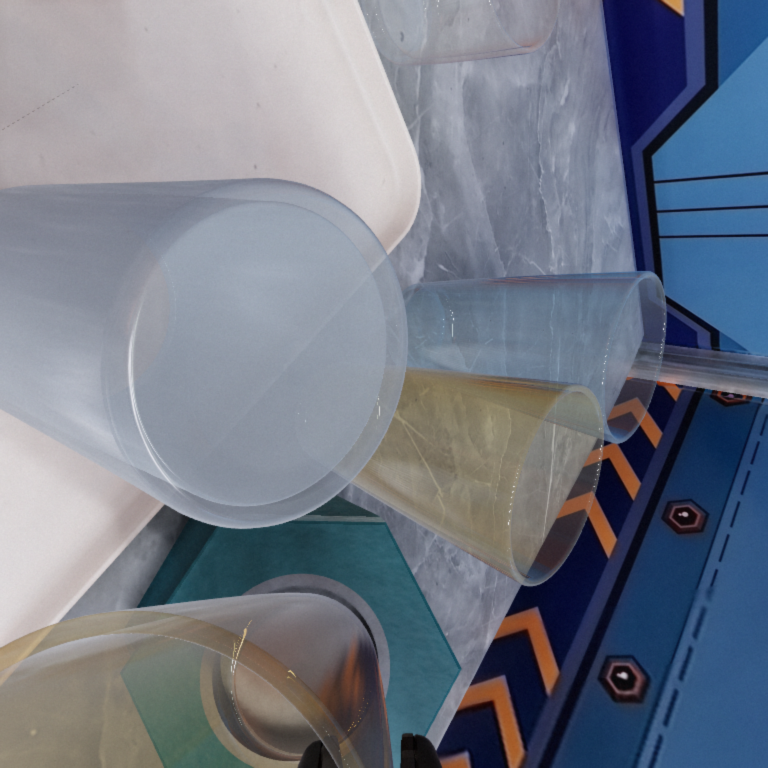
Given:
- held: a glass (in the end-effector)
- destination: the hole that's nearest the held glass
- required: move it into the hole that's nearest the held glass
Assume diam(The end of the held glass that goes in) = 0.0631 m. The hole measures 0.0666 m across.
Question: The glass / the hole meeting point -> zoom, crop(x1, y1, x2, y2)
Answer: crop(170, 478, 460, 768)
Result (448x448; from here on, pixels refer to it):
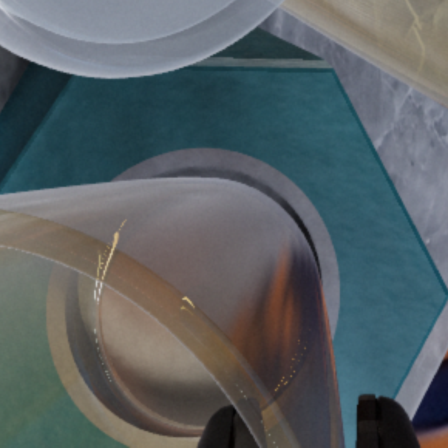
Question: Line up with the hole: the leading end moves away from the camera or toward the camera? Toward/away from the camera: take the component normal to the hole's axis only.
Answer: Away
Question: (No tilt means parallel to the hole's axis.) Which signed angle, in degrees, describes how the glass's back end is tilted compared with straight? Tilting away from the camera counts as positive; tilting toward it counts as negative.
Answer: -7°
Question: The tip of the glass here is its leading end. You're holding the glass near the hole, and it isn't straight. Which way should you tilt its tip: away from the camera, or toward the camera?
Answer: toward
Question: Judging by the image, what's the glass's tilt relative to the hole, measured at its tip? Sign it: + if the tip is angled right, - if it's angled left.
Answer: 11°
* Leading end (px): [205, 303]
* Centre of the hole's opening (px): [196, 298]
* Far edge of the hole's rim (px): [183, 437]
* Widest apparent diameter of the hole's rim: 276 px
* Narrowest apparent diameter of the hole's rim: 251 px
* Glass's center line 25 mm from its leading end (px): [182, 333]
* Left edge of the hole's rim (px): [66, 294]
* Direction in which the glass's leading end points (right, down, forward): [0.05, 0.27, 0.96]
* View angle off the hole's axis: 21°
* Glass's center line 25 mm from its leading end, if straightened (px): [202, 349]
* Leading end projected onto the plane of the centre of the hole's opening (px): [206, 290]
